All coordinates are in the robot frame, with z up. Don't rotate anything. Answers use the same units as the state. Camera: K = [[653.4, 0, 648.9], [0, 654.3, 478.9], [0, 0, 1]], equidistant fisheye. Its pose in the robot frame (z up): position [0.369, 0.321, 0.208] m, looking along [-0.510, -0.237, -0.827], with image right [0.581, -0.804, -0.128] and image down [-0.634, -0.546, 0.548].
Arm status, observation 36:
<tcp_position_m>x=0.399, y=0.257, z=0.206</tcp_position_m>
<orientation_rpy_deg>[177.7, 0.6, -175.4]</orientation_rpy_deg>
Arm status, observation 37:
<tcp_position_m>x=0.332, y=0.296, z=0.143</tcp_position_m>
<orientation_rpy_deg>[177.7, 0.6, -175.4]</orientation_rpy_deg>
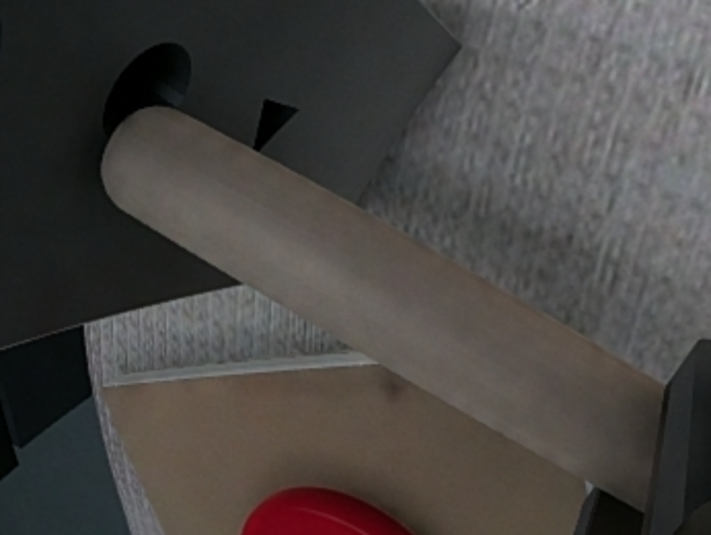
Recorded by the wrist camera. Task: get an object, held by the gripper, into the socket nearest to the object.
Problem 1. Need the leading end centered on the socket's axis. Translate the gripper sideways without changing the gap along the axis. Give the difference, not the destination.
x=0.007, y=0.000, z=-0.003
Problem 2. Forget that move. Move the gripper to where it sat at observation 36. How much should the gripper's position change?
x=0.067, y=-0.039, z=0.063
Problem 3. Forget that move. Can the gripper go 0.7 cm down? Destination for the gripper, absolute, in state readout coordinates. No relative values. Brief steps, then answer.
Now at x=0.332, y=0.296, z=0.143
Move by x=0.000, y=0.000, z=-0.007
x: 0.332 + 0.000 = 0.332
y: 0.296 + 0.000 = 0.296
z: 0.143 - 0.007 = 0.136
=> x=0.332, y=0.296, z=0.136
